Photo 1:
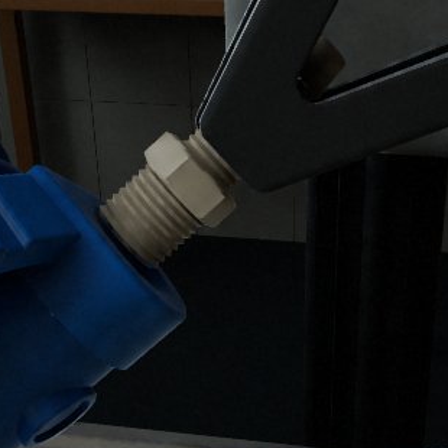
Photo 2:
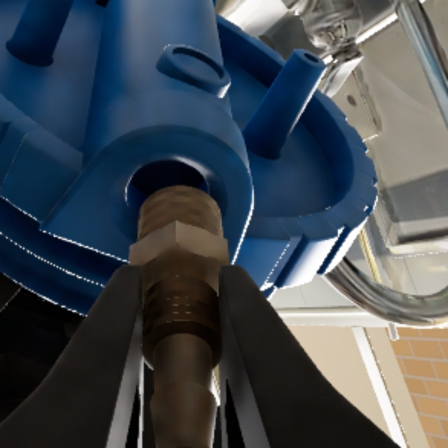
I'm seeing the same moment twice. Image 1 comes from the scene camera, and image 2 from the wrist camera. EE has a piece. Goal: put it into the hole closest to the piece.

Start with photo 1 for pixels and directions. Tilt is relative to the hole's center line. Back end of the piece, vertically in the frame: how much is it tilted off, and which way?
2°, up

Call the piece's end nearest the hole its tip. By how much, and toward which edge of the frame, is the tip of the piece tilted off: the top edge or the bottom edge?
2° toward the bottom edge

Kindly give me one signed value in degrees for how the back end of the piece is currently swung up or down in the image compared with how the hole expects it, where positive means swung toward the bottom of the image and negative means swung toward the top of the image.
-2°

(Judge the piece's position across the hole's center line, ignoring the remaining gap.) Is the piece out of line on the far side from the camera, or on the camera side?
On the camera side, 2.2 mm.

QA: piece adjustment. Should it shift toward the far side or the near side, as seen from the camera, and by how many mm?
Far side, 2.2 mm

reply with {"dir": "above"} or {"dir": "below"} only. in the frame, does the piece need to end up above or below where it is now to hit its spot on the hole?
{"dir": "below"}

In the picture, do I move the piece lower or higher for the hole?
Move it lower in the picture.
